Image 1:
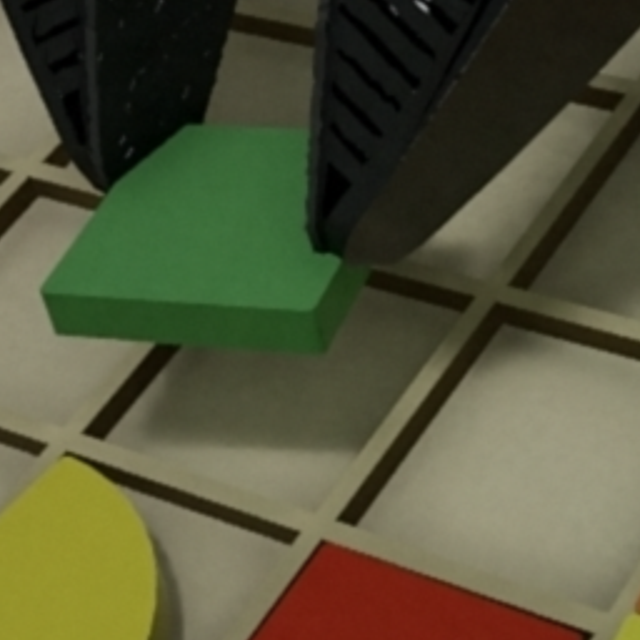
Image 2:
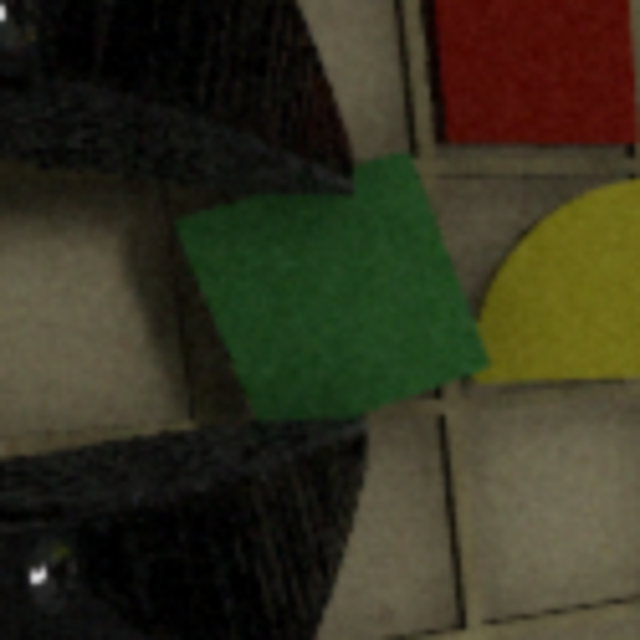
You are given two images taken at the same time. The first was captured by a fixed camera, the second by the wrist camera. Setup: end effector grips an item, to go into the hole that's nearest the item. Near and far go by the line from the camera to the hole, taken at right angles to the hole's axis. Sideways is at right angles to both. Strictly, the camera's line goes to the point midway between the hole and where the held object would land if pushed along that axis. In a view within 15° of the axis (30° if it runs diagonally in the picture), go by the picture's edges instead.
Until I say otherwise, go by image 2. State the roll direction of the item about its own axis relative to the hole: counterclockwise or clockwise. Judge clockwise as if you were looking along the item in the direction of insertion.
Counterclockwise

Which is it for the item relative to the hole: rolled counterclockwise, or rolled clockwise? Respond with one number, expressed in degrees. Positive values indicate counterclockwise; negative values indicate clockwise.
15.5

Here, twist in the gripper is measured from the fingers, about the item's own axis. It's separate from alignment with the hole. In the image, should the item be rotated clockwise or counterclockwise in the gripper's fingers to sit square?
clockwise

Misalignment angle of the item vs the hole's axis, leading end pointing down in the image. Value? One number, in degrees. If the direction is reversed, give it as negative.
-0.7

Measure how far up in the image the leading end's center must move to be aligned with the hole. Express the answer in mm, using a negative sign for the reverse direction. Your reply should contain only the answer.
0.9

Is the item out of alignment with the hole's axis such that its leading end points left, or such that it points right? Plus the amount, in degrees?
8.8° right

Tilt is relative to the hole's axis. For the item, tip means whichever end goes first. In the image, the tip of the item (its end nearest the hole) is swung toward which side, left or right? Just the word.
right
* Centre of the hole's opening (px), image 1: [278, 364]
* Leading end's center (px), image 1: [242, 253]
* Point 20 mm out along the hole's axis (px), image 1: [210, 213]
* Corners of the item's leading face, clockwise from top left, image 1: [171, 164], [423, 176], [324, 355], [51, 335]
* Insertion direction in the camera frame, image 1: [0.22, 0.70, 0.67]
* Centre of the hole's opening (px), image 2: [320, 293]
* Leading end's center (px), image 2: [333, 297]
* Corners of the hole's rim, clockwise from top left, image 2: [184, 178], [422, 175], [444, 399], [212, 420]
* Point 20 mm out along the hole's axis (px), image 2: [369, 288]
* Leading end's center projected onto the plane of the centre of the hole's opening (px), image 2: [304, 300]
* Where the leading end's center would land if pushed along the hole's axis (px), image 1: [284, 348]

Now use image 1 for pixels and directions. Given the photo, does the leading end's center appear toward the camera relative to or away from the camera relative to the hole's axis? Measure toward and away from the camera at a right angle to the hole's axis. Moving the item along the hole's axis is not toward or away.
Away

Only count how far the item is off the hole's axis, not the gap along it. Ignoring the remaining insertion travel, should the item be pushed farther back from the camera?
No.

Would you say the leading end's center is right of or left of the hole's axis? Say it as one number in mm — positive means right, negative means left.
1.1
